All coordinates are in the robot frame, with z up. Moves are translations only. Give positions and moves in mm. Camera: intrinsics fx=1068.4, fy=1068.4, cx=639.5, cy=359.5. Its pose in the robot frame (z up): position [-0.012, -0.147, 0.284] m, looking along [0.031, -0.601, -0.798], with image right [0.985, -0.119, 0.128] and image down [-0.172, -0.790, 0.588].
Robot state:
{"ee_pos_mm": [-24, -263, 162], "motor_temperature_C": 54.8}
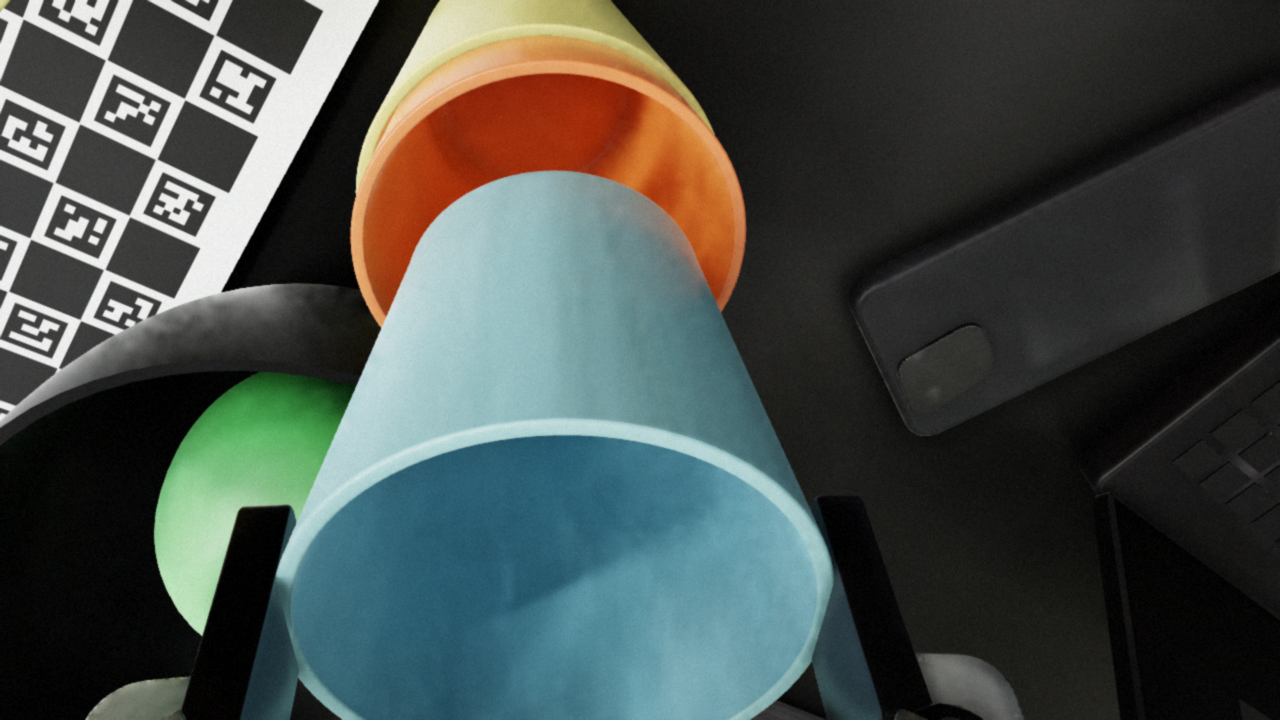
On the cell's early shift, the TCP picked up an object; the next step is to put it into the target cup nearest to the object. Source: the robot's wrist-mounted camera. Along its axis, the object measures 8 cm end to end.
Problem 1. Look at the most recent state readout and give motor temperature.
54.8 C

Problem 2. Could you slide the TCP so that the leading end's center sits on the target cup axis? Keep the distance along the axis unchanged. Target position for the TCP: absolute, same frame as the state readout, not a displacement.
[-23, -256, 162]

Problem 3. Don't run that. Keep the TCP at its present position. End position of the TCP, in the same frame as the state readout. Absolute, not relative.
[-24, -263, 162]
